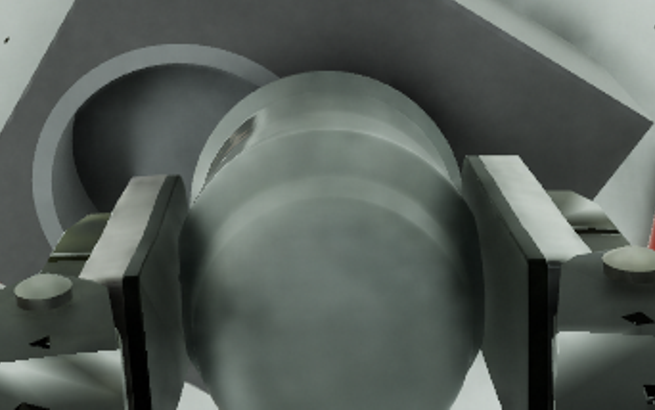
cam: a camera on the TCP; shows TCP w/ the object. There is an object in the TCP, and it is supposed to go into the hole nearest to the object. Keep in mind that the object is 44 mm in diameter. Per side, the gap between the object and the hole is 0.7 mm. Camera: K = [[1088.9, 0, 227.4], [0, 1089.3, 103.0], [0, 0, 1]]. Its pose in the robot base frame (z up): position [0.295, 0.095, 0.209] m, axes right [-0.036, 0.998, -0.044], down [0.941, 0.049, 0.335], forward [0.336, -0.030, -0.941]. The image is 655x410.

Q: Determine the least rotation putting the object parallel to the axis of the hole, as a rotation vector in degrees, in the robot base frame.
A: [-3, 13, 0]
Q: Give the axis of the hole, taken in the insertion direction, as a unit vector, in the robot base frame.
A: [0.00, 0.00, -1.00]
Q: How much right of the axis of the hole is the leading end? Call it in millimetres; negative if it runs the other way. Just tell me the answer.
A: 23.9
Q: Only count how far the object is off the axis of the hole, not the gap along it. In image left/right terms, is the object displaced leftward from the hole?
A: No
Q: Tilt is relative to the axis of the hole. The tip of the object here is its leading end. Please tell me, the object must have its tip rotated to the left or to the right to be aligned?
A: To the left.
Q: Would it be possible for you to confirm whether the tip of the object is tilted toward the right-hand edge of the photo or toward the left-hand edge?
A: It is tilted toward the right-hand edge.
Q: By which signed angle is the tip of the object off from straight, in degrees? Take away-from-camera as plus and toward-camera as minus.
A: +13°
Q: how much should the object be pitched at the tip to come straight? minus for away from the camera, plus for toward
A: +13°
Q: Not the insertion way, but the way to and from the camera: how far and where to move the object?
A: 1.8 mm farther from the camera
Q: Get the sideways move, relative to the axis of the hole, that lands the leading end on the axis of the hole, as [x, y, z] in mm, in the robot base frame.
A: [1.6, -23.9, 0.0]
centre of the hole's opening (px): [183, 190]
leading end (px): [325, 204]
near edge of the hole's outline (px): [187, 63]
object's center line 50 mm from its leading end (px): [329, 288]
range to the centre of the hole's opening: 18.6 cm
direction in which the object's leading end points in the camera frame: [0.08, -0.11, 0.99]
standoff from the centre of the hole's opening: 6.3 mm
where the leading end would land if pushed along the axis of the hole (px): [324, 188]
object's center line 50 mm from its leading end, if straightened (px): [342, 378]
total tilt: 13°
